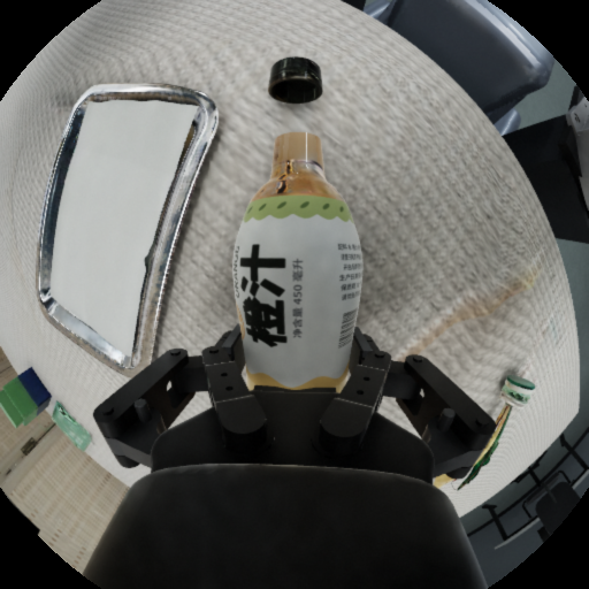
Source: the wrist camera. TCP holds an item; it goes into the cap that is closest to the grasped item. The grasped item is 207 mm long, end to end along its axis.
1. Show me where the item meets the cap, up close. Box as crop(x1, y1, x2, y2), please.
crop(120, 50, 400, 330)
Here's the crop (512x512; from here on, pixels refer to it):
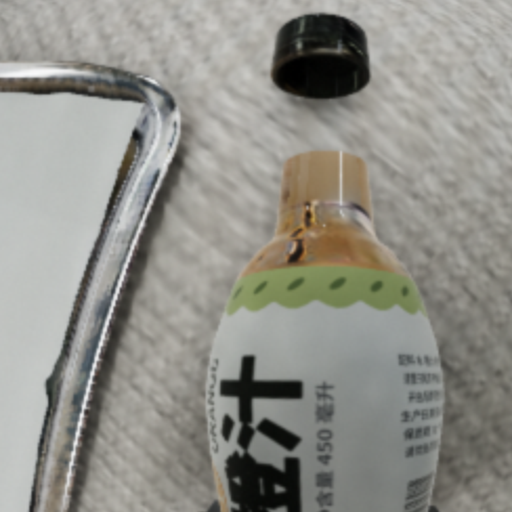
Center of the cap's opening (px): [320, 77]
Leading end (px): [325, 168]
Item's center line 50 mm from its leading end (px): [325, 324]
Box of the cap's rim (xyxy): [275, 55, 365, 97]
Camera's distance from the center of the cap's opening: 15.8 cm
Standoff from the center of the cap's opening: 33.5 mm
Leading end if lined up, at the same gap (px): [319, 166]
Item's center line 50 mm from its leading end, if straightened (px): [322, 324]
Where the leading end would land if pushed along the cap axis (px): [326, 81]
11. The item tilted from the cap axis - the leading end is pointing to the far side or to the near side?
Far side
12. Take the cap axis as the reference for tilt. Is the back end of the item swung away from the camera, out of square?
No
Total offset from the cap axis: 2.7 mm
